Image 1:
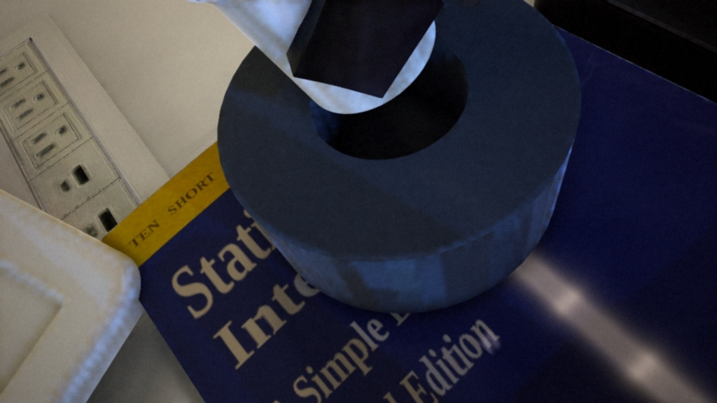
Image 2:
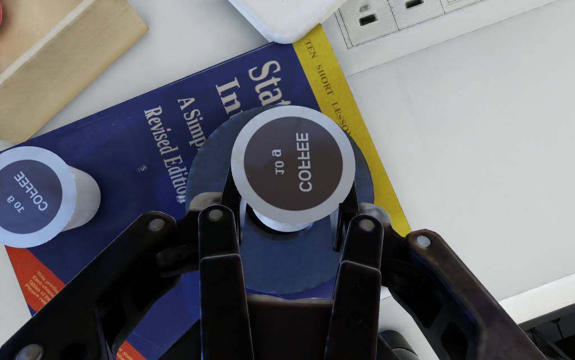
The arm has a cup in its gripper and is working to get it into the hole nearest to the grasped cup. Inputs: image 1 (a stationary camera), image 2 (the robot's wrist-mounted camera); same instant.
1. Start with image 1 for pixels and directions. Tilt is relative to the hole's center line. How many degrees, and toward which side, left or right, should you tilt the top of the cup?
16 degrees, right

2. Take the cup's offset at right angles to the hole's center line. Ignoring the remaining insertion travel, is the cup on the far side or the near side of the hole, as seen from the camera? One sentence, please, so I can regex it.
It is on the far side.

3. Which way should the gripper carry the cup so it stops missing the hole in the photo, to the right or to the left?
It should carry it to the right.
